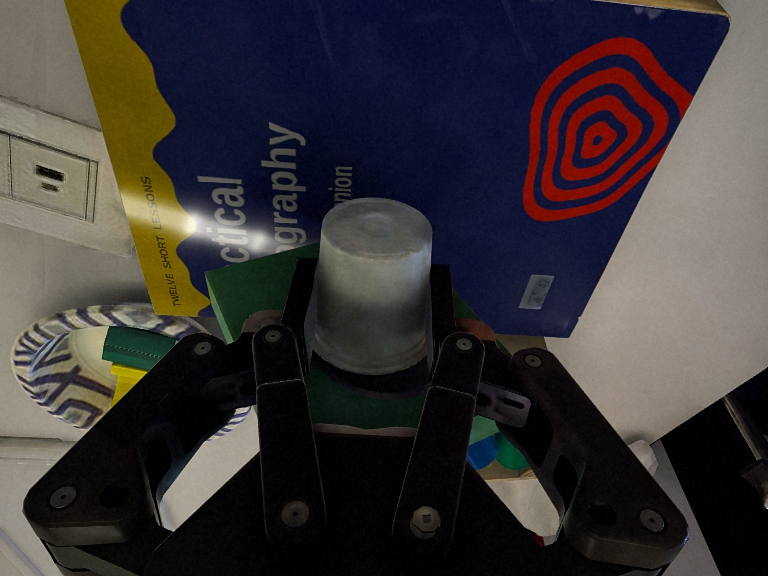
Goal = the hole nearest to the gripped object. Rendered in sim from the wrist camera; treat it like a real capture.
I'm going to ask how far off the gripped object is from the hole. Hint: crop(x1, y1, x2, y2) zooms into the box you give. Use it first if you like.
crop(270, 150, 600, 480)
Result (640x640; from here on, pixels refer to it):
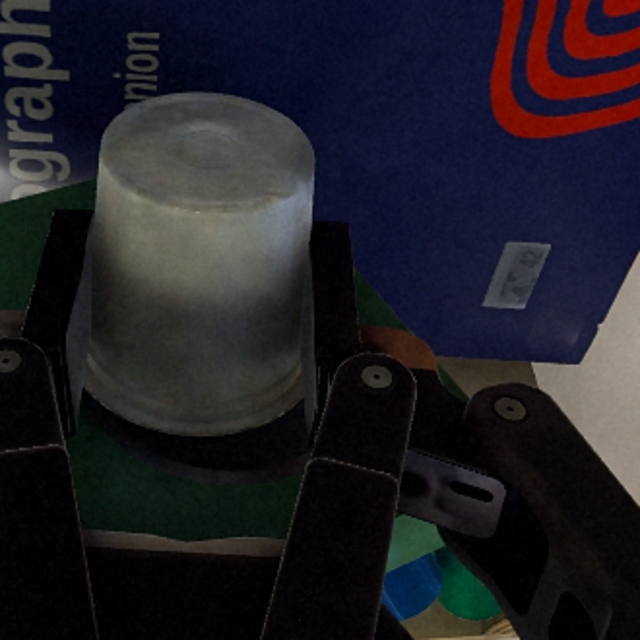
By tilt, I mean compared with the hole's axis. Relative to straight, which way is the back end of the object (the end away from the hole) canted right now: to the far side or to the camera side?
Far side
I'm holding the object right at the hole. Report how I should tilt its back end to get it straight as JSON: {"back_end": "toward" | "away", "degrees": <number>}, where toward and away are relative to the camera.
{"back_end": "toward", "degrees": 3}
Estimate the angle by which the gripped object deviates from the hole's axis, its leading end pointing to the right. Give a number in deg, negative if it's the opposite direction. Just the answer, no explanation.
0
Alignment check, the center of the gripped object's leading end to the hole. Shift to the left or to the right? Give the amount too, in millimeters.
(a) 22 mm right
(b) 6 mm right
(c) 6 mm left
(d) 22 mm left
b
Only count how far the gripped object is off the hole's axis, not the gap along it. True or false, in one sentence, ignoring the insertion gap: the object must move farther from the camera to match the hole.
False, it must not move farther from the camera.
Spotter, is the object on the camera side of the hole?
No
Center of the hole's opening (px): [225, 362]
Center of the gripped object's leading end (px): [194, 338]
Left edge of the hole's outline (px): [94, 351]
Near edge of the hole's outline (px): [218, 470]
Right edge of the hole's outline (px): [356, 373]
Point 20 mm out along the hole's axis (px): [232, 288]
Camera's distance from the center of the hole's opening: 20.5 cm
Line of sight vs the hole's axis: 42°
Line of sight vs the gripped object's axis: 46°
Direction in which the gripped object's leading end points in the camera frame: [-0.07, 0.76, 0.64]
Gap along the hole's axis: 2 mm
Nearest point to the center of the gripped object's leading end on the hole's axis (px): [226, 356]
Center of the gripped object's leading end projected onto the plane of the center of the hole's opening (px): [194, 344]
